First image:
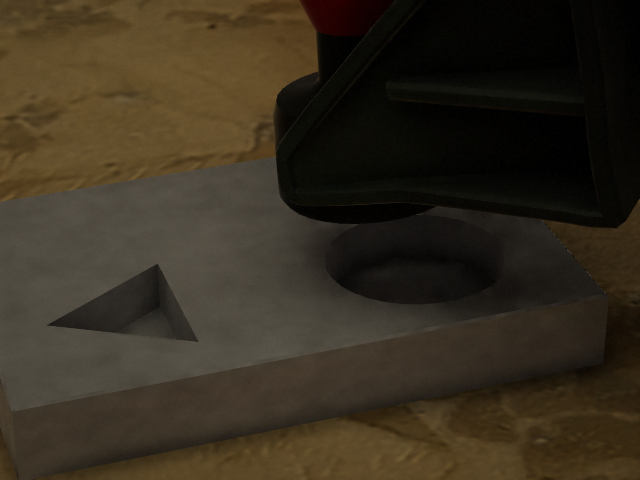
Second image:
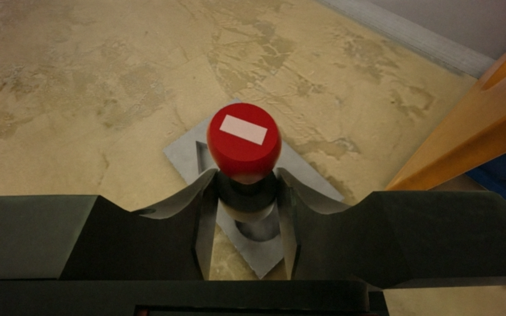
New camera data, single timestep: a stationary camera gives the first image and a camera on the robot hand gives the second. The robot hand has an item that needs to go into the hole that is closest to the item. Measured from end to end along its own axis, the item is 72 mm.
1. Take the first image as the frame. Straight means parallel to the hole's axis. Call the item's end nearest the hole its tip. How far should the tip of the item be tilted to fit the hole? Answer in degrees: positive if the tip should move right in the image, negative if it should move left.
-5°
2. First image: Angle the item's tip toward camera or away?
away
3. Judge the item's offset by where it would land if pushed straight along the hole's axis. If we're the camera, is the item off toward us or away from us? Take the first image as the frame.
toward us
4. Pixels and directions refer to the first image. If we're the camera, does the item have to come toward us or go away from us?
away from us
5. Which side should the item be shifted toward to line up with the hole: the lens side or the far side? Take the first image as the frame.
the far side
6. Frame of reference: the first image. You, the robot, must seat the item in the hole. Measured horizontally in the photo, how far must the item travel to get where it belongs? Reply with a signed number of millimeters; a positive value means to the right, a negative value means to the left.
+10.1 mm
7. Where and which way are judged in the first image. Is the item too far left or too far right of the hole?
left
